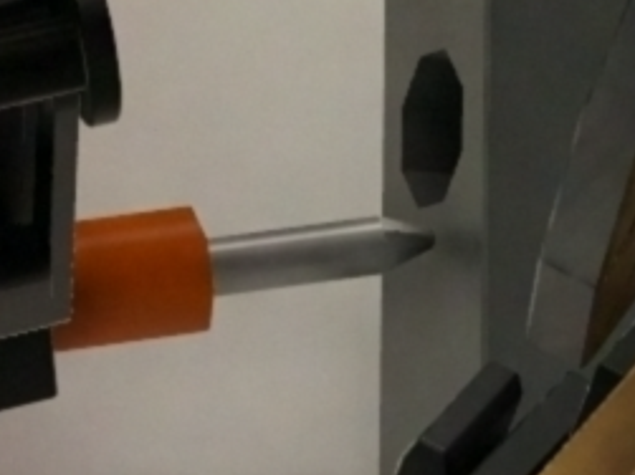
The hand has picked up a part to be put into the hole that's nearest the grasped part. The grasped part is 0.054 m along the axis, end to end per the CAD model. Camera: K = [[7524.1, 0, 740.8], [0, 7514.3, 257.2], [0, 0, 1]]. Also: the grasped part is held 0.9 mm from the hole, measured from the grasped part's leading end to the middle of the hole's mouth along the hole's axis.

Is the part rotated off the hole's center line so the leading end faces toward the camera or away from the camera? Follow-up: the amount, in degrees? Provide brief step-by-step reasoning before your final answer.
If it were straight, the part would be seen about 67° from end-on
It's seen about 72° from end-on
Its back end leans 72 - 67 = 5° away from the camera, so its leading end points toward the camera
Answer: toward, 5°
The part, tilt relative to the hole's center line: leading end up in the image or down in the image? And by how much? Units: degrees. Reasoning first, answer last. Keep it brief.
Leading end at (432, 237)
30 mm back along its center line: (158, 275)
If it were straight, that would be at (165, 220)
The difference has a component of 55.5 px down in the image
At about 9.67 px/mm, that's 55.5 / 9.67 = 5.7 mm
Its back end leans asin(5.7 / 30) = 11° that way, so its leading end points up in the image
Answer: up, 11°
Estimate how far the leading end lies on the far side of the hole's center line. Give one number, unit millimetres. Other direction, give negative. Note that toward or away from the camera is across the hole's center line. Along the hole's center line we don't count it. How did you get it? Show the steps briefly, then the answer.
Leading end at (432, 237), hole at (431, 128)
Gap along the axis ≈ 0.9 mm
Pushed straight in, it lands at (440, 238)
Its miss has a component of 16.5 px toward the camera
Scale that way ≈ 3.72 px/mm
Offset = 16.5 / 3.72 = 4.4 mm
Answer: -4.4
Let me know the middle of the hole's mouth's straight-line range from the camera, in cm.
79.3 cm
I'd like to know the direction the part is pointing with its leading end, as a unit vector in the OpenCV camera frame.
[0.93, -0.13, 0.34]
